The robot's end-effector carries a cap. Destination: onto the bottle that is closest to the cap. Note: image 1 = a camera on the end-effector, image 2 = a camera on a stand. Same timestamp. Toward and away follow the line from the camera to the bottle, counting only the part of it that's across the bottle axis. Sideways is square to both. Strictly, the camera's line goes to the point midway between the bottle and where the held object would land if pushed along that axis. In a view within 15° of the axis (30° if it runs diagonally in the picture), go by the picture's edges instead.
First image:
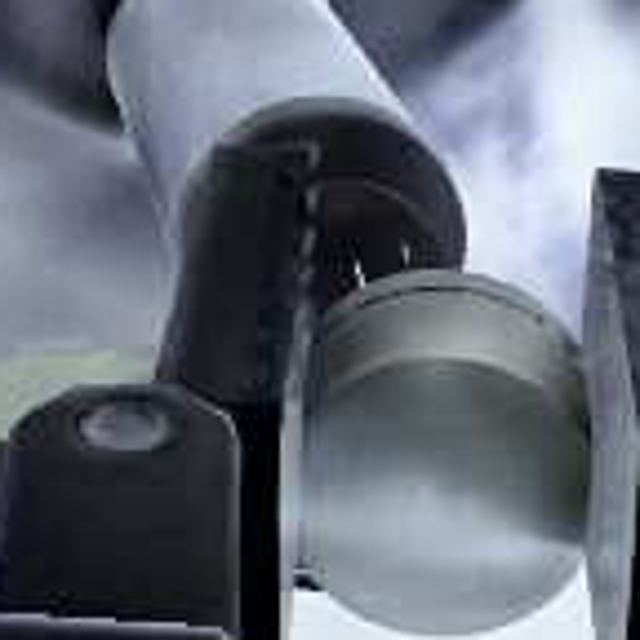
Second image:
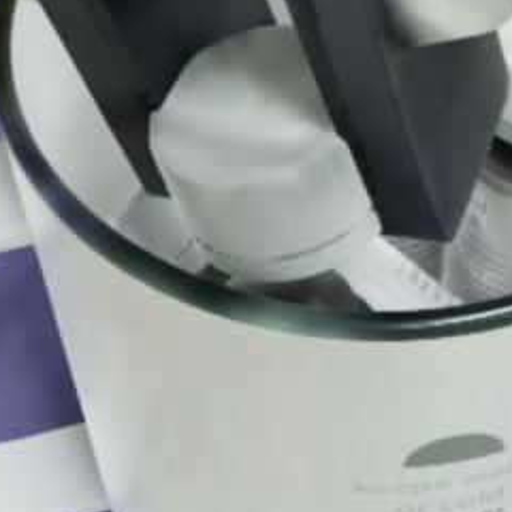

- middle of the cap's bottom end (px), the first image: [438, 407]
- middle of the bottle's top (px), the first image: [350, 295]
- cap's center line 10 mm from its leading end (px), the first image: [439, 476]
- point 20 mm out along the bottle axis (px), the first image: [409, 406]
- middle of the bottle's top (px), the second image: [285, 315]
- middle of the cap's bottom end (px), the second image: [295, 196]
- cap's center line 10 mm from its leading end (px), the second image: [267, 125]
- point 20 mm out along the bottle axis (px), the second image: [277, 202]
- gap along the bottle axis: 21 mm
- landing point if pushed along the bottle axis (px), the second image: [302, 317]
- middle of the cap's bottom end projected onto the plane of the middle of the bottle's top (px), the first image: [372, 289]

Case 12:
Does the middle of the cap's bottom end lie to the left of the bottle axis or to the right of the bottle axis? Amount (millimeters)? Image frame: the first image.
right, 2 mm

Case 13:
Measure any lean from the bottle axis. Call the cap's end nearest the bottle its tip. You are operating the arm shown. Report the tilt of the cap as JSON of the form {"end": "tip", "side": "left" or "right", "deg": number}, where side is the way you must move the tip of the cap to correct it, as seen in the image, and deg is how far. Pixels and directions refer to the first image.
{"end": "tip", "side": "left", "deg": 13}

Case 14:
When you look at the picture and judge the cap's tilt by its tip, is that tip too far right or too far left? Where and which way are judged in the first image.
The tip is too far right.
